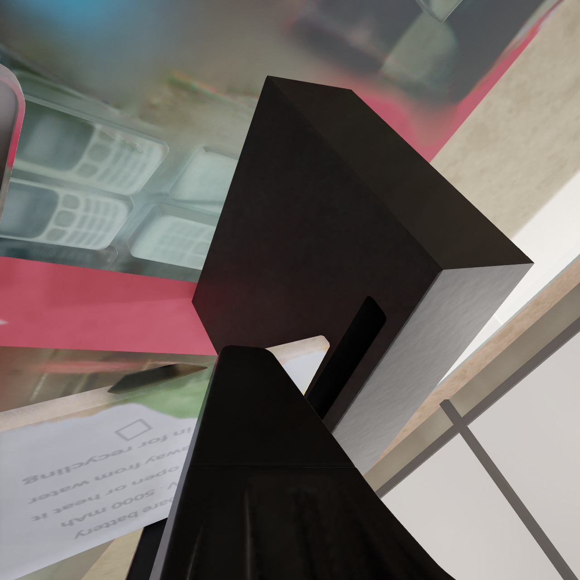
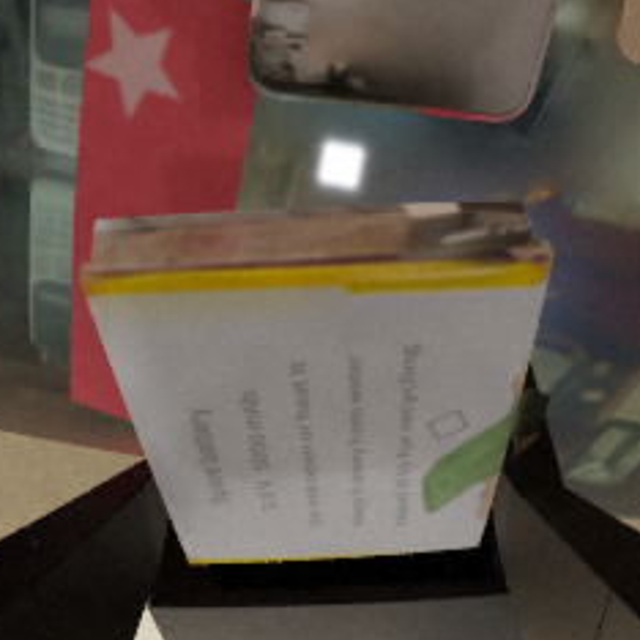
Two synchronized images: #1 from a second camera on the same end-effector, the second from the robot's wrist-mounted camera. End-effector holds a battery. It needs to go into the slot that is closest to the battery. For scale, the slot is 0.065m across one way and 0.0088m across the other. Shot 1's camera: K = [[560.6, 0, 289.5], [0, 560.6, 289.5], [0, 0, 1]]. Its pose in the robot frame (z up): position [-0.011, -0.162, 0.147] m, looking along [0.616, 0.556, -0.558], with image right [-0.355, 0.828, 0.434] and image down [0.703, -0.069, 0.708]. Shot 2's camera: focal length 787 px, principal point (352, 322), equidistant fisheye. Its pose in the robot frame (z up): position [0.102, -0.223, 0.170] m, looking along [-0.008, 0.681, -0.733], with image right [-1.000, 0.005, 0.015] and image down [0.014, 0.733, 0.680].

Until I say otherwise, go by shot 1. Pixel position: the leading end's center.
(288, 415)
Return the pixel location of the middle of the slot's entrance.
(327, 387)
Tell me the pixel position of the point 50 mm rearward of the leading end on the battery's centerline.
(104, 476)
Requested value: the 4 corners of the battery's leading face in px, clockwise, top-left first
(323, 335), (333, 348), (259, 480), (252, 468)
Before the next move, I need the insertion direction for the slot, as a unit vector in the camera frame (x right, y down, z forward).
[0.83, -0.07, 0.56]
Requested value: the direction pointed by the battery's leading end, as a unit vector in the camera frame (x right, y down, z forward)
[0.79, -0.13, 0.59]
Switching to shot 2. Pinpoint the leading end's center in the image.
(333, 551)
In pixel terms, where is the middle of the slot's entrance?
(355, 568)
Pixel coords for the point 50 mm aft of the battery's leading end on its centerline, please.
(323, 410)
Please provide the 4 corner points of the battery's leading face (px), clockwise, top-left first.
(194, 547), (471, 532), (474, 551), (193, 566)
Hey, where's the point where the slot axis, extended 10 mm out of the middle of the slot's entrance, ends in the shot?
(354, 545)
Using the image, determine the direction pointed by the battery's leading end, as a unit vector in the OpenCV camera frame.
[0.01, 0.68, 0.74]
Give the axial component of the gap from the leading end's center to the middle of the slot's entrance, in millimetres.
13.4 mm
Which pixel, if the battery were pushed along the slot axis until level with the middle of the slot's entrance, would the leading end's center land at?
(335, 582)
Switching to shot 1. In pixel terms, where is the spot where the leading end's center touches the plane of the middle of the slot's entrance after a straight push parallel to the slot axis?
(327, 406)
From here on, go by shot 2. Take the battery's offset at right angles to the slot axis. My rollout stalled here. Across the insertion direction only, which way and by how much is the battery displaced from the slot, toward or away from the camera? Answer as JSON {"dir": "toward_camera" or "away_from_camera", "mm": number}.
{"dir": "toward_camera", "mm": 3.4}
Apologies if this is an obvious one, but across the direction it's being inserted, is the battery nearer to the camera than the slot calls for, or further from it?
nearer
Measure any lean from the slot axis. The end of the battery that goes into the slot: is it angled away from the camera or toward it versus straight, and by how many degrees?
Away from the camera, 4.5°
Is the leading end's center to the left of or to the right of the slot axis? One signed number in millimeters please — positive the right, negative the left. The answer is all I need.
-4.5
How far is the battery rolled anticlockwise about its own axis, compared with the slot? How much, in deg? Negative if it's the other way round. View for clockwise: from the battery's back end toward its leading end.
0.8
